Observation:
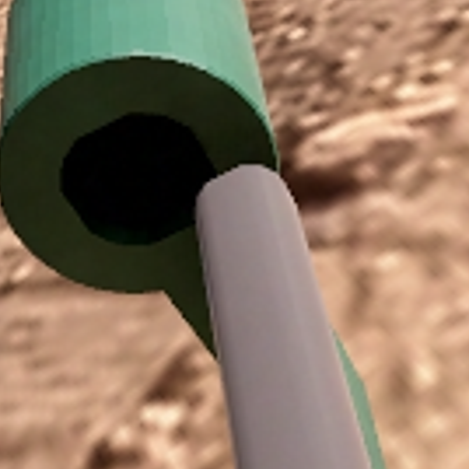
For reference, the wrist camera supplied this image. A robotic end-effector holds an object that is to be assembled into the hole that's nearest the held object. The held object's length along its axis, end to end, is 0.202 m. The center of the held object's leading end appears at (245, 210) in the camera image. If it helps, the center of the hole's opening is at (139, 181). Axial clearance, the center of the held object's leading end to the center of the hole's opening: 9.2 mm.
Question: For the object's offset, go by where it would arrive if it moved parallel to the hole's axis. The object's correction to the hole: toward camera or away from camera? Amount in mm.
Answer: Away from camera, 1.0 mm.

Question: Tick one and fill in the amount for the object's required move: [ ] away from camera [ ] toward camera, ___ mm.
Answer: Away from camera, 1.0 mm

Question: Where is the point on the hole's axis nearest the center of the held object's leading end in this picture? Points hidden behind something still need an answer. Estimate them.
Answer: (143, 231)

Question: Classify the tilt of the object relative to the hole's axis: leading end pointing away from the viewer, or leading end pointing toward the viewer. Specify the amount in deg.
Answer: 4.7° away

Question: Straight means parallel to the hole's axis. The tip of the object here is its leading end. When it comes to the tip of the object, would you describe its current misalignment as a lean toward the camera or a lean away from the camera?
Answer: Away

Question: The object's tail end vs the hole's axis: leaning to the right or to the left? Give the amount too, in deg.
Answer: 0.7° right

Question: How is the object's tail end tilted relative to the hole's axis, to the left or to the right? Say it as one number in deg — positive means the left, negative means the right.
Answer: -0.7

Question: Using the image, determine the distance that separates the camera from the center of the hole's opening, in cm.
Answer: 14.7 cm

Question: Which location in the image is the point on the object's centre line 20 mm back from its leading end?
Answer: (269, 319)

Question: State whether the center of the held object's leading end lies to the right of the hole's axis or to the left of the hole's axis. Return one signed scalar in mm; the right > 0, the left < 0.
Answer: 10.2

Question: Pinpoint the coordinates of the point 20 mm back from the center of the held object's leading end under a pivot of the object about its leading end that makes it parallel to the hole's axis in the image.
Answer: (268, 335)

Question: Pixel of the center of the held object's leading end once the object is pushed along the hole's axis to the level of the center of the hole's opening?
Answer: (236, 162)

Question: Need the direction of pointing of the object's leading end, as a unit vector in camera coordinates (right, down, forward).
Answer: [-0.15, -0.53, 0.84]
